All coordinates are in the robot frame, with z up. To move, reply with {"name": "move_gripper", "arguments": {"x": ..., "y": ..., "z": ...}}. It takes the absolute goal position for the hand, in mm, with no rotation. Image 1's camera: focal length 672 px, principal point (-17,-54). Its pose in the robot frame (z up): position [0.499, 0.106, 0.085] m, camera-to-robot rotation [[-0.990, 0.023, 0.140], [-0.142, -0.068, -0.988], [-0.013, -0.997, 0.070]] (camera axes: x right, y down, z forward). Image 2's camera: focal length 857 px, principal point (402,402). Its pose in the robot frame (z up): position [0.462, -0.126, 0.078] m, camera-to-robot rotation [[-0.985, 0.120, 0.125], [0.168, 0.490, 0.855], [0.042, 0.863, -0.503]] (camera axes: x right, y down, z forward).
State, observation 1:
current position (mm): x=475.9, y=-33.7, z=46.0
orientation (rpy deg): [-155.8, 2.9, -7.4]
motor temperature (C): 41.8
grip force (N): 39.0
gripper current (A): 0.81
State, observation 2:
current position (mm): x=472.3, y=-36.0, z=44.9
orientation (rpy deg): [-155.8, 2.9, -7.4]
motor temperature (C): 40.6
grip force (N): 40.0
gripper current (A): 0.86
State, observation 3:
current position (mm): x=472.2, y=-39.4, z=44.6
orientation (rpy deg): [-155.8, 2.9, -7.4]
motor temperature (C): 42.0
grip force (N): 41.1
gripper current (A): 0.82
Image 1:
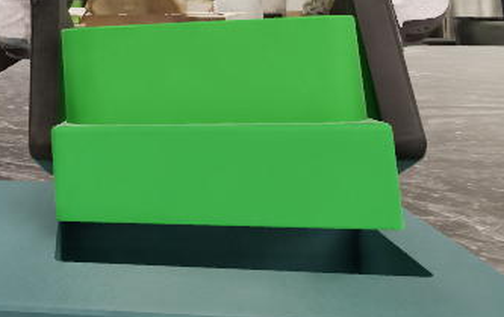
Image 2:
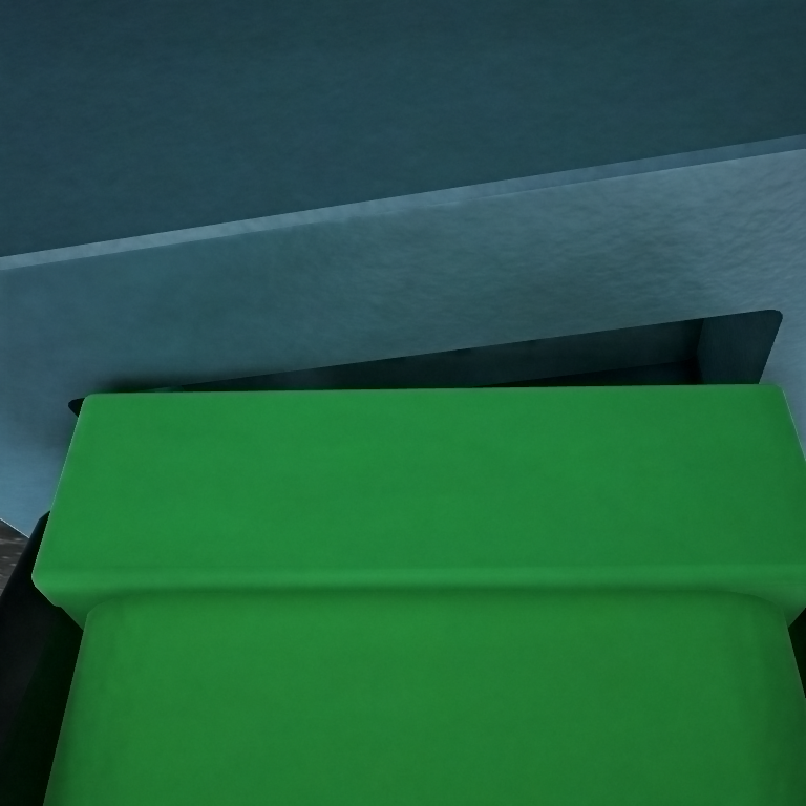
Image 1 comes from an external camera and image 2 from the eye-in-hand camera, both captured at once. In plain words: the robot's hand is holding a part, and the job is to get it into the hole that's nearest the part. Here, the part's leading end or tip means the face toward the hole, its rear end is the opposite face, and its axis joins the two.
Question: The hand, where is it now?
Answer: x=472.2, y=-39.4, z=44.6
